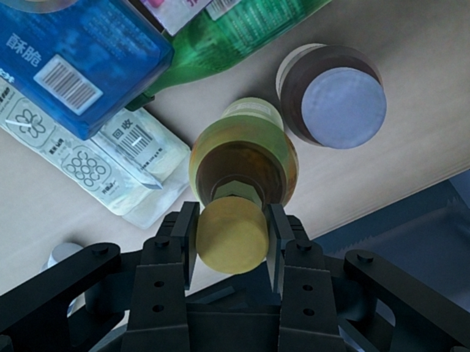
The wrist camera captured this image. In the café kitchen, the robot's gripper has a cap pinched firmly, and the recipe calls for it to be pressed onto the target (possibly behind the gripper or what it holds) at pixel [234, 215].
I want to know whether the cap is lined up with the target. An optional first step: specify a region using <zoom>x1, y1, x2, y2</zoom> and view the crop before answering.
<zoom>150, 170, 280, 300</zoom>
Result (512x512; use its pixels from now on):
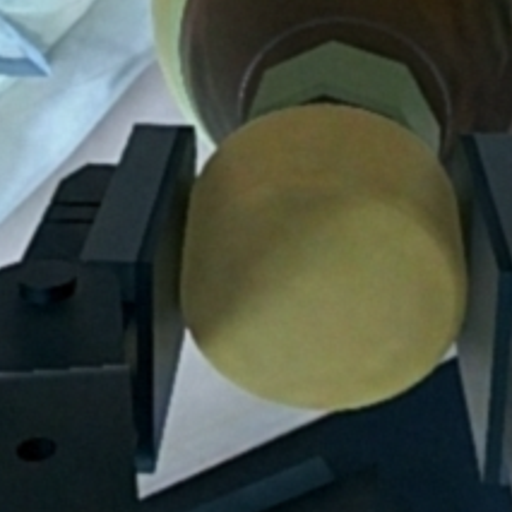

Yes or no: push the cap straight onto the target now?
No. Swing the cap's rear end 7° left and 3° toward the camera, pivoting on its leading end. Then guide it straight on.

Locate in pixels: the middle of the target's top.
[331, 178]

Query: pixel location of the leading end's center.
[322, 217]

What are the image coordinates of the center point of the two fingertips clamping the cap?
[324, 229]

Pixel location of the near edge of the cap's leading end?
[348, 101]

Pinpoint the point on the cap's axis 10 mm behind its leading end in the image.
[322, 269]

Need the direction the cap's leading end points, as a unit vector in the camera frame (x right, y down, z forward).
[-0.01, -0.43, 0.90]

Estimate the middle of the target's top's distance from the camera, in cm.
16.7 cm

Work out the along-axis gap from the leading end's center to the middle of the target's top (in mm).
10.0

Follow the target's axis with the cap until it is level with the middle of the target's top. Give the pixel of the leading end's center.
[331, 176]
